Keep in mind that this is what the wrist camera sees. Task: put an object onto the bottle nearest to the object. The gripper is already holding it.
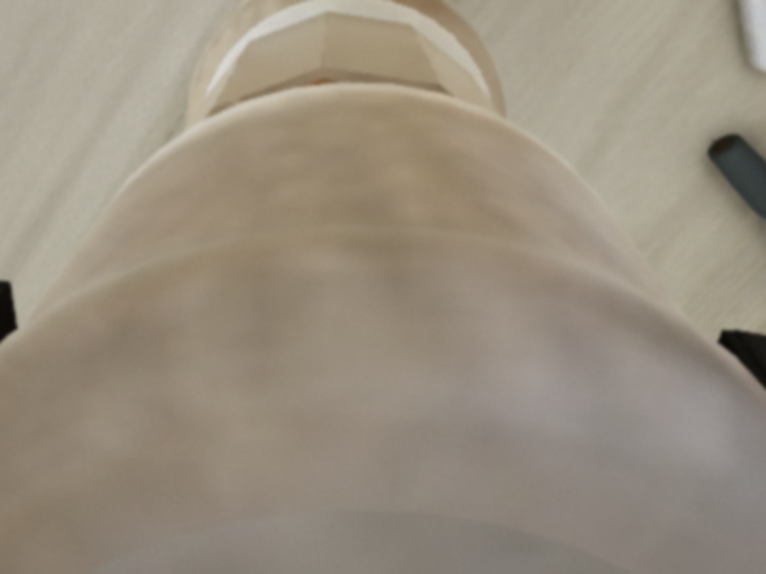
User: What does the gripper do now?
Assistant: It's lined up and straight, so guide it straight on.
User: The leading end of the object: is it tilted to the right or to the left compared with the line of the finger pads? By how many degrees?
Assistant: 0°
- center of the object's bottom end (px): (355, 349)
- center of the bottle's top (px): (345, 270)
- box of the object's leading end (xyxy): [75, 79, 637, 562]
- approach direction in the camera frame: [-0.01, -0.31, 0.95]
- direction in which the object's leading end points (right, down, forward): [0.00, -0.30, 0.95]
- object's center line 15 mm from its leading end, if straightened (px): (359, 449)
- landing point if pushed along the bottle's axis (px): (352, 271)
